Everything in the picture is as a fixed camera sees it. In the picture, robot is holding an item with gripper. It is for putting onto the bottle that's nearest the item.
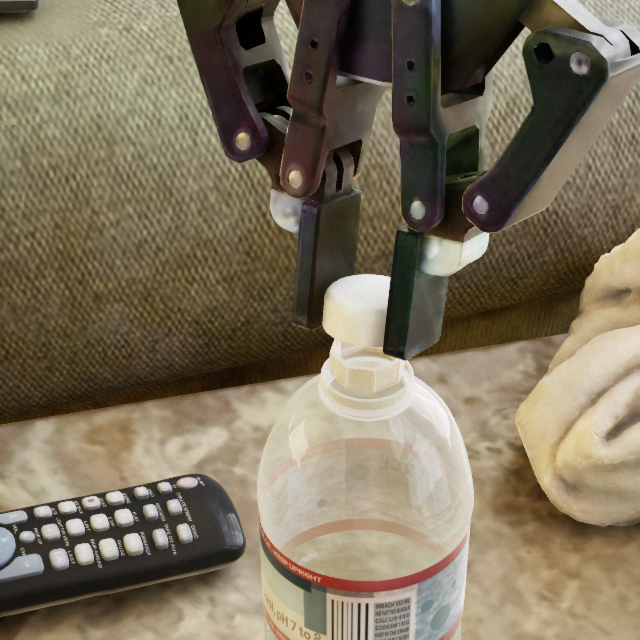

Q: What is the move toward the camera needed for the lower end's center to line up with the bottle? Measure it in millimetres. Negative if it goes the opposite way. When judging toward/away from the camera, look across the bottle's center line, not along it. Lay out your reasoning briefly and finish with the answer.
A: Lower end at (369, 326), bottle at (367, 347)
Gap along the axis ≈ 5.8 mm
Pushed straight on, it lands at (369, 343)
Its miss has a component of 5.0 px away from the camera
Scale that way ≈ 2.13 px/mm
Offset = 5.0 / 2.13 = 2.3 mm
Answer: +2.3
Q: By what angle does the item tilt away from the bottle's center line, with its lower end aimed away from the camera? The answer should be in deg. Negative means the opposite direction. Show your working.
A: Lower end at (369, 326)
10 mm back along its center line: (371, 294)
If it were straight, that would be at (370, 297)
The difference has a component of 4.0 px away from the camera
At about 2.08 px/mm, that's 4.0 / 2.08 = 1.9 mm
Its upper end leans asin(1.9 / 10) = 11° that way, so its lower end points toward the camera
Answer: -11
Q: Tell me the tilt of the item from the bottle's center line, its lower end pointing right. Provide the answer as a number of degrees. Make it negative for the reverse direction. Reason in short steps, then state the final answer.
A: Lower end at (369, 326)
10 mm back along its center line: (371, 294)
If it were straight, that would be at (370, 297)
The difference has a component of 1.4 px right
At about 3.58 px/mm, that's 1.4 / 3.58 = 0.4 mm
Its upper end leans asin(0.4 / 10) = 2° that way, so its lower end points left
Answer: -2
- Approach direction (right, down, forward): [0.00, 0.81, 0.59]
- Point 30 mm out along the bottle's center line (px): (369, 260)
